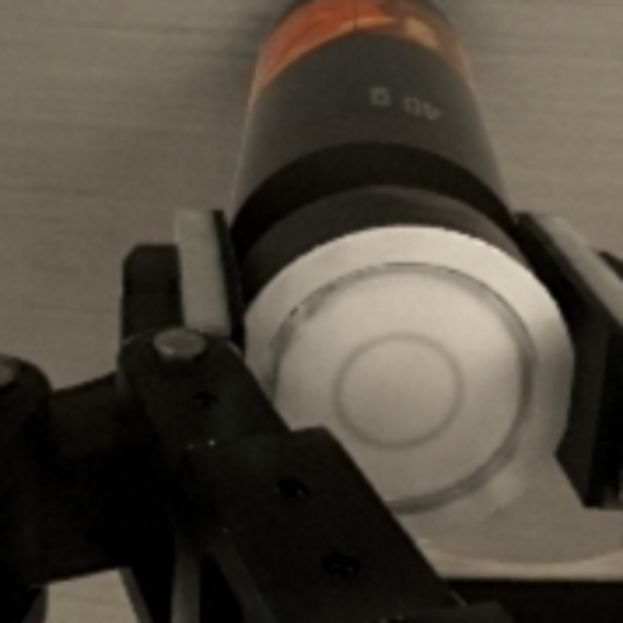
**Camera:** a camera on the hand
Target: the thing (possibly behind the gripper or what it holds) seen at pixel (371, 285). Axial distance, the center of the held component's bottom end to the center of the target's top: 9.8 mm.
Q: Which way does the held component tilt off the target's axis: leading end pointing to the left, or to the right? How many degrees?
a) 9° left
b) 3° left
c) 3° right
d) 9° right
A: a
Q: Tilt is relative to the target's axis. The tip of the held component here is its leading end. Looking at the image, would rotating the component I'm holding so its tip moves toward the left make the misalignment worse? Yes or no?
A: Yes
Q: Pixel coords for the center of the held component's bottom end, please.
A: x=378, y=339
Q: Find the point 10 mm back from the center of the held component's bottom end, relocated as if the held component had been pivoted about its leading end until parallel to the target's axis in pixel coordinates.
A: x=381, y=384
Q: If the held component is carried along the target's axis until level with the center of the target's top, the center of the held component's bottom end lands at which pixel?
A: x=376, y=300
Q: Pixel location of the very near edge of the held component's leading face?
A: x=368, y=187
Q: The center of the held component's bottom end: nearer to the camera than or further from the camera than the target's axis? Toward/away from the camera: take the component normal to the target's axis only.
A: further
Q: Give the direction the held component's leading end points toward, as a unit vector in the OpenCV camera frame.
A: [-0.01, -0.28, 0.96]
